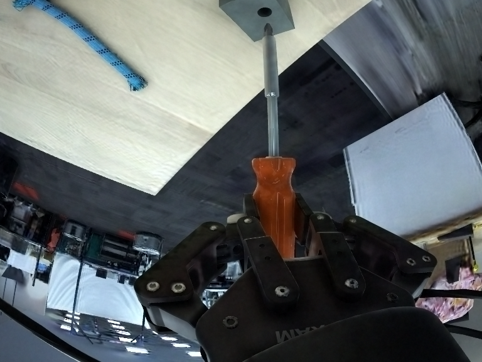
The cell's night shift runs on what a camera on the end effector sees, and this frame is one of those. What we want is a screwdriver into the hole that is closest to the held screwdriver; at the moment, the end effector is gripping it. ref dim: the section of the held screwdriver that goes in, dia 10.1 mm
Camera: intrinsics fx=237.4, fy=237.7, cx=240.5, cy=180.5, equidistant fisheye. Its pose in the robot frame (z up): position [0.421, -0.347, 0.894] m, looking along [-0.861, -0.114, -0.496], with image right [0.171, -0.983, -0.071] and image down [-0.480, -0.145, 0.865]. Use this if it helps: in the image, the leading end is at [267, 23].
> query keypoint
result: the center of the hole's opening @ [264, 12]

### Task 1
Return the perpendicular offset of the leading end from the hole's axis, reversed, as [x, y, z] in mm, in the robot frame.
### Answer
[-5.0, -0.8, -2.4]
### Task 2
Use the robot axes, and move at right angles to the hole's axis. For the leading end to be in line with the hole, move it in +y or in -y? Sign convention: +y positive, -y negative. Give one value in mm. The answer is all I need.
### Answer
-0.8
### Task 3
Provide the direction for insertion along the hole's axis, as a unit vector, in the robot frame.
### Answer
[0.39, 0.19, -0.90]
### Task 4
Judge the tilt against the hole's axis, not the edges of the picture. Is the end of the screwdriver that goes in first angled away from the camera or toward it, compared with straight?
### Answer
toward
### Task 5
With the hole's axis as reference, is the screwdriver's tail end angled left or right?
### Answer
left
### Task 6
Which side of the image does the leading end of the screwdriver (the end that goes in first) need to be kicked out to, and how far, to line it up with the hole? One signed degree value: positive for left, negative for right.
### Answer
4°
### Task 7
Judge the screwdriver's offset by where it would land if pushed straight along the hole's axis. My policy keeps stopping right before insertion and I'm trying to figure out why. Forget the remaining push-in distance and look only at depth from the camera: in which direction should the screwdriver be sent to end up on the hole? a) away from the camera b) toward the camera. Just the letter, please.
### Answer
a
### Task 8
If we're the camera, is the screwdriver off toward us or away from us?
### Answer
toward us
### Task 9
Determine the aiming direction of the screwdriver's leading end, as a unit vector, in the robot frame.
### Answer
[0.53, 0.17, -0.83]
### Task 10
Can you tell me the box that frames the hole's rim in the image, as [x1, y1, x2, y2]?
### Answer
[257, 7, 271, 16]
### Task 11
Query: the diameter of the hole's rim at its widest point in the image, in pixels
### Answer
15
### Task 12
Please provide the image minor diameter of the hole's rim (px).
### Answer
9
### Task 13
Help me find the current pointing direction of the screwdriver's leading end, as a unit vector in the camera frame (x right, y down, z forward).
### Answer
[-0.02, -1.00, -0.07]
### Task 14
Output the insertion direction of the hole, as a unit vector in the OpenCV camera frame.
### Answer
[-0.06, -0.99, 0.09]
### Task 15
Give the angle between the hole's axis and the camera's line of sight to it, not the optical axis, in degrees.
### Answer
45
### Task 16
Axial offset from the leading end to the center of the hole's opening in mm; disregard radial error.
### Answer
19.0 mm
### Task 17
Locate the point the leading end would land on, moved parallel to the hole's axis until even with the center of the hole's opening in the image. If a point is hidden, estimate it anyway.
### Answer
[265, 7]
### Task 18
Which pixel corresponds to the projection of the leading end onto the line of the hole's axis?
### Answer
[267, 28]
